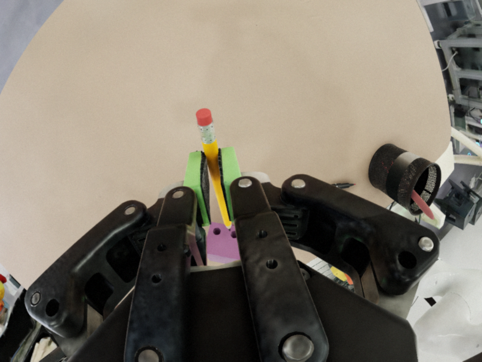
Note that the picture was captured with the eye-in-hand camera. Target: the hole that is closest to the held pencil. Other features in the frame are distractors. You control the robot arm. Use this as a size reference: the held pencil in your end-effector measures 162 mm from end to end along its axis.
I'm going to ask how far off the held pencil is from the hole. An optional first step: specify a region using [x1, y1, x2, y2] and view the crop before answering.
[170, 180, 270, 280]
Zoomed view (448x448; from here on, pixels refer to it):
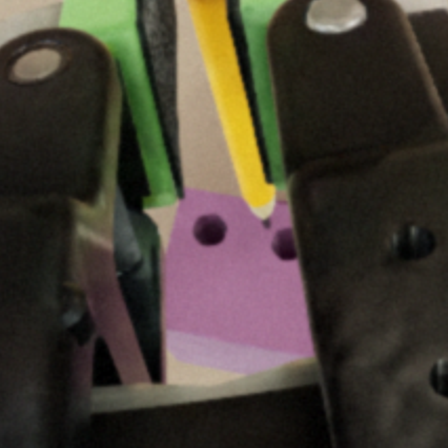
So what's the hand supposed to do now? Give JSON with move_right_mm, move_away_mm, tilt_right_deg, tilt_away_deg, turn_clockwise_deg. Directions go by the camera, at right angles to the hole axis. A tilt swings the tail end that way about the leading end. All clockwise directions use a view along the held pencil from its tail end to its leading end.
{"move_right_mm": 4.4, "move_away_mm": -2.7, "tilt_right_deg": 1, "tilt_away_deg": 1, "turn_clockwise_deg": 0}
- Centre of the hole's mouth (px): [288, 244]
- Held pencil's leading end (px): [267, 226]
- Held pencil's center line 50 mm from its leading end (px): [248, 150]
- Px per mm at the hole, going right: 4.0
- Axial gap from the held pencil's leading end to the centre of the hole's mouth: 8 mm
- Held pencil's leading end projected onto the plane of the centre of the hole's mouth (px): [269, 237]
